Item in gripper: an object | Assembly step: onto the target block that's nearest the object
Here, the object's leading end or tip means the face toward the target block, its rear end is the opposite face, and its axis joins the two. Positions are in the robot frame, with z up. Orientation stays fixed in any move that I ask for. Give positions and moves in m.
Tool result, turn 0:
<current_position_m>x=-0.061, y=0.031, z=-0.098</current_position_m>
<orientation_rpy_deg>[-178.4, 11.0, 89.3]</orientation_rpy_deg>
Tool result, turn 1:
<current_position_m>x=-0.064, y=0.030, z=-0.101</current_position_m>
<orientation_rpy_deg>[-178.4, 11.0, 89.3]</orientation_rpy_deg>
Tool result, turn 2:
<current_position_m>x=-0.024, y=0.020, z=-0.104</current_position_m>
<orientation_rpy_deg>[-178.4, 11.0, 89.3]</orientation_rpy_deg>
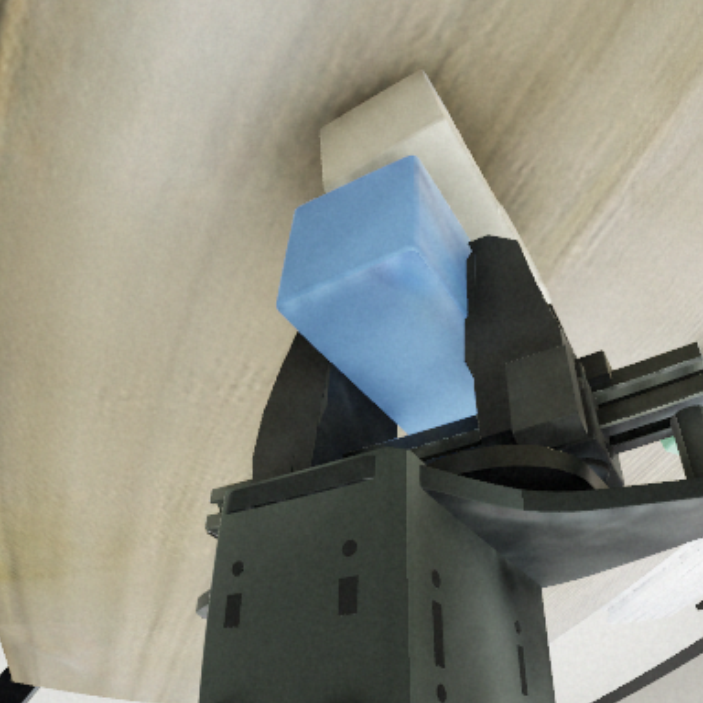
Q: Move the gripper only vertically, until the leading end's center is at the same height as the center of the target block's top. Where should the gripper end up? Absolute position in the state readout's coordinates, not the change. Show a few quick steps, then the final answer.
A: Now at x=-0.024, y=0.020, z=-0.104
Move by x=0.000, y=0.000, z=-0.004
x: -0.024 + 0.000 = -0.024
y: 0.020 + 0.000 = 0.020
z: -0.104 - 0.004 = -0.108
Answer: x=-0.024, y=0.020, z=-0.108

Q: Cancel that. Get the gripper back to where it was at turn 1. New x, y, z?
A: x=-0.064, y=0.030, z=-0.101
